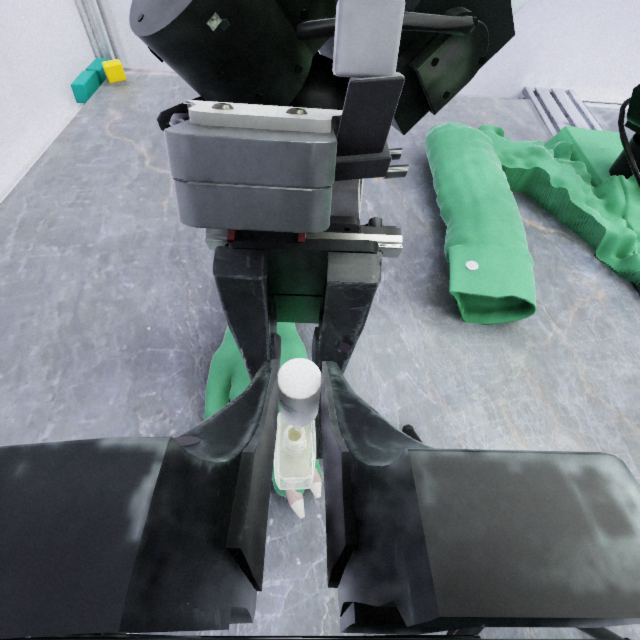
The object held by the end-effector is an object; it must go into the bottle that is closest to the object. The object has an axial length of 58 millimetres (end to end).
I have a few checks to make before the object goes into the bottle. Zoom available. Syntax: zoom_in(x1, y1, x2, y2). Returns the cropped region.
zoom_in(240, 380, 340, 480)
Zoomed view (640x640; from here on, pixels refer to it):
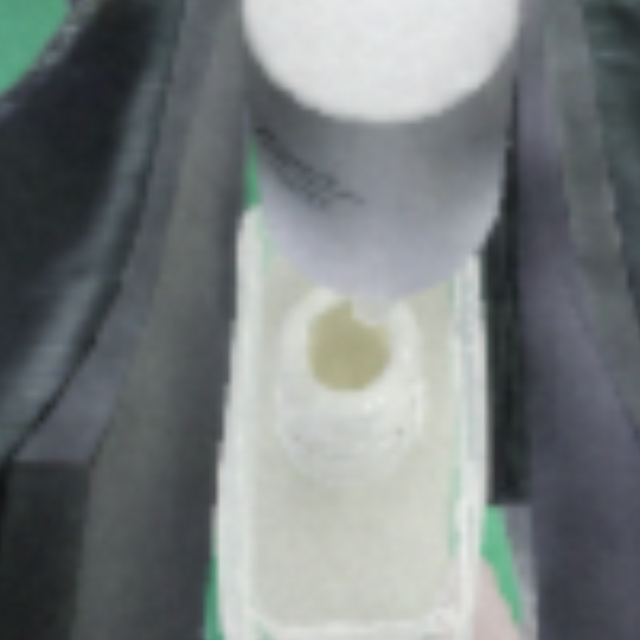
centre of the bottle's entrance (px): [348, 345]
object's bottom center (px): [379, 306]
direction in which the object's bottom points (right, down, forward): [-0.05, 0.53, 0.85]
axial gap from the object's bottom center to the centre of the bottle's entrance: 7.9 mm
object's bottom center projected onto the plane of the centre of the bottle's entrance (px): [379, 344]
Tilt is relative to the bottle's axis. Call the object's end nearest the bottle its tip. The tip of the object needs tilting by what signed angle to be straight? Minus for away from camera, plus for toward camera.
+4°
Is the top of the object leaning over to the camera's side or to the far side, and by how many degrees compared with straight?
To the camera's side, 4 degrees.
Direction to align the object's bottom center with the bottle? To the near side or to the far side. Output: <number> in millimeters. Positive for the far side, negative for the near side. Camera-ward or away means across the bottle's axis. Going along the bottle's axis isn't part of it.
0.0
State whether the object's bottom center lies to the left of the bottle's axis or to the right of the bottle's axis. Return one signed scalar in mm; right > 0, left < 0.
2.3
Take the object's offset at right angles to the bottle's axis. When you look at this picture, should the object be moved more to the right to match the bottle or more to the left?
left
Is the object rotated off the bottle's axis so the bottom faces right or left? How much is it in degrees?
0 deg
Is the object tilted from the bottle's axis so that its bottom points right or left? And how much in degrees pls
0 deg
